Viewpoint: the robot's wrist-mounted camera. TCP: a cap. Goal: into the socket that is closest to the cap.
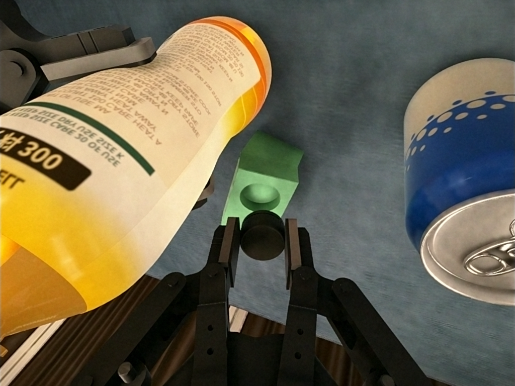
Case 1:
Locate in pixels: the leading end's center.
[262, 228]

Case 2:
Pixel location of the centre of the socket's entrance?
[260, 198]

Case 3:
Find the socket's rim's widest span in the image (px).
41

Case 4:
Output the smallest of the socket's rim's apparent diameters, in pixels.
29

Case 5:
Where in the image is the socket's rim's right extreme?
[280, 199]

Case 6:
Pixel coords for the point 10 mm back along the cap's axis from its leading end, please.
[262, 237]

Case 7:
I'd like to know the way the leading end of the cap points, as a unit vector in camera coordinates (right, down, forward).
[0.02, -0.47, 0.88]

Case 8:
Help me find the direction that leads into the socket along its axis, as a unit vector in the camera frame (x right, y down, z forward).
[0.05, -0.68, 0.73]

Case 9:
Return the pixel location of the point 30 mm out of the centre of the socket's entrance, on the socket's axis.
[257, 229]

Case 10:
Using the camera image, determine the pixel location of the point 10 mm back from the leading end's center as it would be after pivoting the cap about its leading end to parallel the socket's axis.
[262, 239]

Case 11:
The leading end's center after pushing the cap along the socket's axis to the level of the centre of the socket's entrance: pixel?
[264, 196]

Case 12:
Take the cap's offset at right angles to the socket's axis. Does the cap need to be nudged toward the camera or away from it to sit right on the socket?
Away from it

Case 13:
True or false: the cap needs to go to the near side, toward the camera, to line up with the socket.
False

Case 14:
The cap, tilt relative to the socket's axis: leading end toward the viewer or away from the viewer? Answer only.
away

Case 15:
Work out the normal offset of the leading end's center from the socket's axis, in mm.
3.7
